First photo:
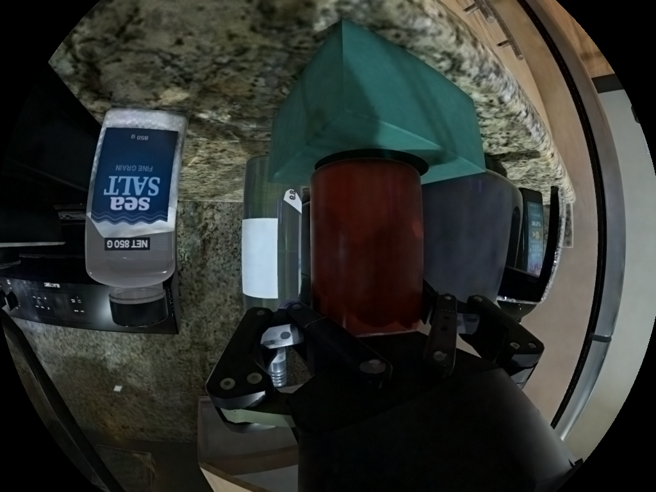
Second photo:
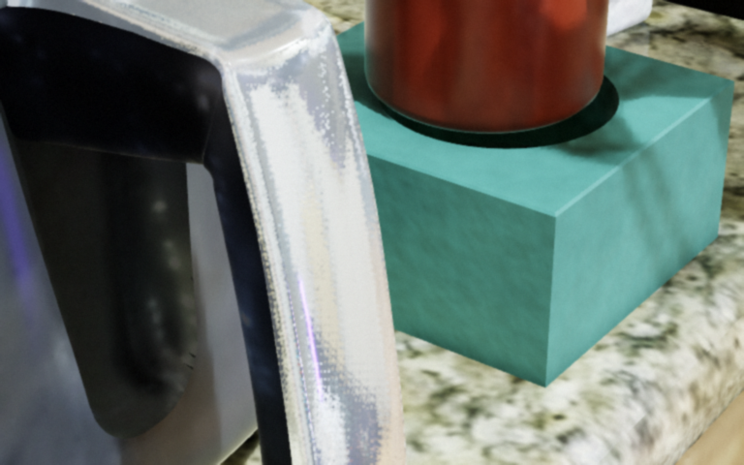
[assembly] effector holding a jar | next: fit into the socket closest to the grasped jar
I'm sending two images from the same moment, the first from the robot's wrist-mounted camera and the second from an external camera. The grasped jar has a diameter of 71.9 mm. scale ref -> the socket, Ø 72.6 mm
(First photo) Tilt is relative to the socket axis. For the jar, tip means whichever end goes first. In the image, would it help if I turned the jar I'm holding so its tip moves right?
Yes
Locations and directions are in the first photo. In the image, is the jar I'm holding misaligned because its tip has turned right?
No
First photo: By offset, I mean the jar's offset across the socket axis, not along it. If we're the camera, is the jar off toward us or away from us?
away from us
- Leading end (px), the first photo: [365, 174]
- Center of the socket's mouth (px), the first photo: [371, 170]
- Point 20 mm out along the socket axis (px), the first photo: [372, 200]
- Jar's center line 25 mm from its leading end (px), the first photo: [366, 211]
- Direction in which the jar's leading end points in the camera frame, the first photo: [-0.01, -1.00, -0.02]
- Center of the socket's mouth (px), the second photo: [497, 94]
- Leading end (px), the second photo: [483, 83]
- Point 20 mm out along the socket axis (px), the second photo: [500, 32]
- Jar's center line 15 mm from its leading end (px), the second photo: [484, 38]
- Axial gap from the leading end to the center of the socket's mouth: 1 mm
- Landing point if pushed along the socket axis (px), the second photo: [482, 87]
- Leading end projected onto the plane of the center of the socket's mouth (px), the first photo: [365, 171]
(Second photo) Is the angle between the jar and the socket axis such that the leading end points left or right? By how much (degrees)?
0 deg
